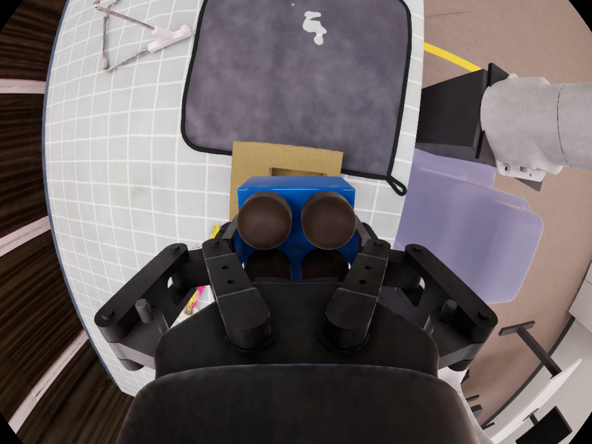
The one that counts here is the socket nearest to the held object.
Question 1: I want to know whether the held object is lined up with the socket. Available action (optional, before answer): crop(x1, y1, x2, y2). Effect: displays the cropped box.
crop(200, 140, 410, 350)
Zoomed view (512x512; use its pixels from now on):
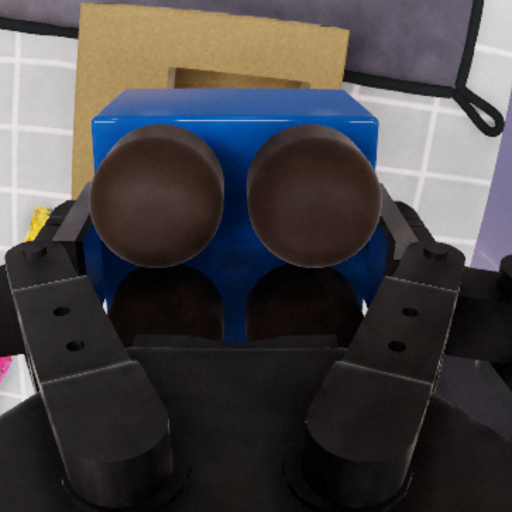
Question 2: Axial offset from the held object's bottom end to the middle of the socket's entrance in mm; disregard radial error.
Hard to tell when looking along the axis: probably 93 to 121 mm. A look from the side would help.
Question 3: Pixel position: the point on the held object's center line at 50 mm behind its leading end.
(235, 275)
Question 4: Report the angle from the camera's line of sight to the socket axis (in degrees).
13.3°
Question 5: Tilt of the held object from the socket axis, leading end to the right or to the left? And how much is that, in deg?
left, 0.7°
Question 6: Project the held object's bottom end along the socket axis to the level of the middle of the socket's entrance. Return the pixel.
(235, 124)
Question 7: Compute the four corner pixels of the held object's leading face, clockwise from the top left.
(121, 89), (346, 89), (334, 290), (133, 290)
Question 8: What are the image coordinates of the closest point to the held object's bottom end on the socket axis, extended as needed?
(228, 224)
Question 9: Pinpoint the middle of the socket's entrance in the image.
(232, 143)
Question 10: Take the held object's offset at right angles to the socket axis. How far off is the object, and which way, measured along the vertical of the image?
9.0 mm toward the top
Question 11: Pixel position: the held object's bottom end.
(234, 195)
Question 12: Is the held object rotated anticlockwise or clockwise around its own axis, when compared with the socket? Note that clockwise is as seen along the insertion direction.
anticlockwise
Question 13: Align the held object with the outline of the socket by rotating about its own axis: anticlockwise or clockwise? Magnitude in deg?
clockwise, 6.2°
